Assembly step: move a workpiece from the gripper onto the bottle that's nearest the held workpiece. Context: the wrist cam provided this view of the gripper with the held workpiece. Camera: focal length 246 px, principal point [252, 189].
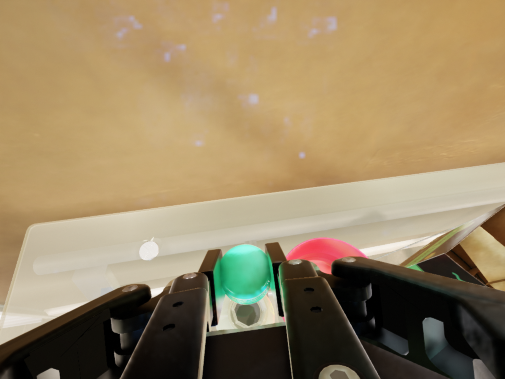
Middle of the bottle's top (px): [249, 308]
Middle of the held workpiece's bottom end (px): [246, 278]
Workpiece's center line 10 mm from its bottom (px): [245, 273]
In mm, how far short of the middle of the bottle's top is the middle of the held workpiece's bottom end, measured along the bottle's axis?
Hard to tell from nearly end-on: about 15 to 32 mm. A look from the side would help.
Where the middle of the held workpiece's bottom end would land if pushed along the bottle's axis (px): [245, 285]
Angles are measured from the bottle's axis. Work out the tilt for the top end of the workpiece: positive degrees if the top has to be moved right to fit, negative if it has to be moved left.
+5.1°
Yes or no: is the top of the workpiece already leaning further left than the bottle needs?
yes
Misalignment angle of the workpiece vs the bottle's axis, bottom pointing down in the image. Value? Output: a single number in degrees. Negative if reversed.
2.9
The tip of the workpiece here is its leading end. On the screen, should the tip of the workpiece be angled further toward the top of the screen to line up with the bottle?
Yes
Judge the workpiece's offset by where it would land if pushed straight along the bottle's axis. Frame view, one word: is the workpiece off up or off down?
up
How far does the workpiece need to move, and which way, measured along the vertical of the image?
12.5 mm toward the bottom
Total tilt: 5.8°
